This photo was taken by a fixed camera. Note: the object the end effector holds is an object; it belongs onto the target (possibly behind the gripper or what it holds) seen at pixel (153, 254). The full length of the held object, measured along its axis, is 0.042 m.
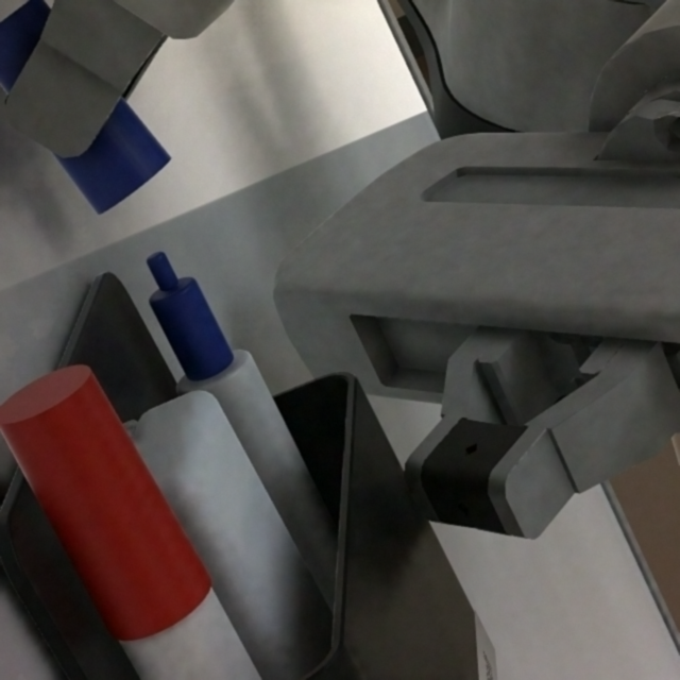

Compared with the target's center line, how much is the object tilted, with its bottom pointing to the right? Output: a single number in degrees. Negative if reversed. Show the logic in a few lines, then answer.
Bottom at [134, 186]
30 mm back along its center line: [41, 67]
If it were straight, that would be at [65, 54]
The difference has a component of 26.7 px to the left
At about 5.03 px/mm, that's 26.7 / 5.03 = 5.3 mm
Its rear end leans asin(5.3 / 30) = 10° that way, so its bottom points to the right
So: 10

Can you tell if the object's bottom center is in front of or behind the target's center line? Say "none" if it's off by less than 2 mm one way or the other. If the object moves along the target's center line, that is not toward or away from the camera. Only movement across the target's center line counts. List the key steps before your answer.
Bottom at [134, 186], target at [153, 254]
Gap along the axis ≈ 15.4 mm
Pushed straight on, it lands at [168, 251]
Its miss has a component of 3.8 px toward the viewer
Scale that way ≈ 1.24 px/mm
Offset = 3.8 / 1.24 = 3.1 mm
So: In front

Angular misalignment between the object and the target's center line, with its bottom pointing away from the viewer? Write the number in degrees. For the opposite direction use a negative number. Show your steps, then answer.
If it were straight, the object would be seen about 77° from end-on
It's seen about 85° from end-on
Its rear end leans 85 - 77 = 8° away from the viewer, so its bottom points toward the viewer
So: -8
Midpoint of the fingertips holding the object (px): [56, 122]
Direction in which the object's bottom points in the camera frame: [0.59, 0.77, 0.21]
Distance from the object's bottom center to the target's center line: 4.3 mm
